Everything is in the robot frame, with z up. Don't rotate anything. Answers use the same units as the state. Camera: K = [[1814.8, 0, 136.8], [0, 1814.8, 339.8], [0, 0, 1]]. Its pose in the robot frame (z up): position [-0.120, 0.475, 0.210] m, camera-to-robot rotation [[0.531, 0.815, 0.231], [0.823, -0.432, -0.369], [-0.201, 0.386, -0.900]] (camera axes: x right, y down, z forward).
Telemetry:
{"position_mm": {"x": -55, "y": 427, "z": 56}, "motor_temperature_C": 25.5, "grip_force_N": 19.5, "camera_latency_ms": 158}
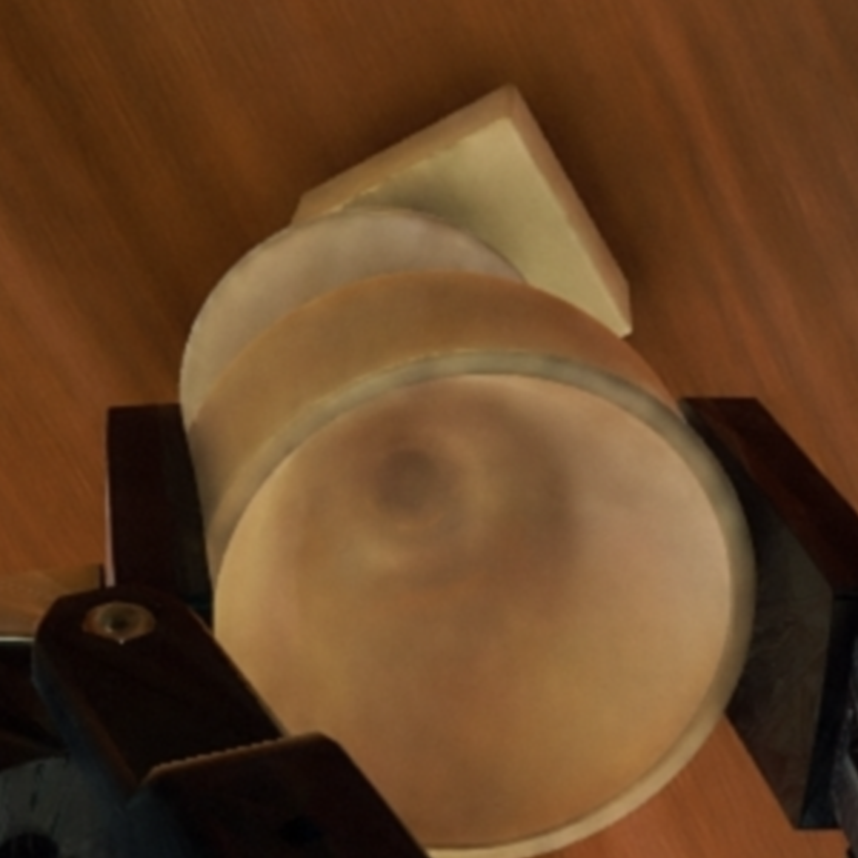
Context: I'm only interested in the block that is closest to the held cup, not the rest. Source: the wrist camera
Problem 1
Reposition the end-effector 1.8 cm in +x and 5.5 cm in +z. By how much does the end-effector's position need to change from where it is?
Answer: {"x": 18, "y": 0, "z": 55}
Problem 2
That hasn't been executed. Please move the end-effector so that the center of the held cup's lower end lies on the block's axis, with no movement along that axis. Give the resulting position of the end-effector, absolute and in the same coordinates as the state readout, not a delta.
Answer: {"x": -58, "y": 439, "z": 56}
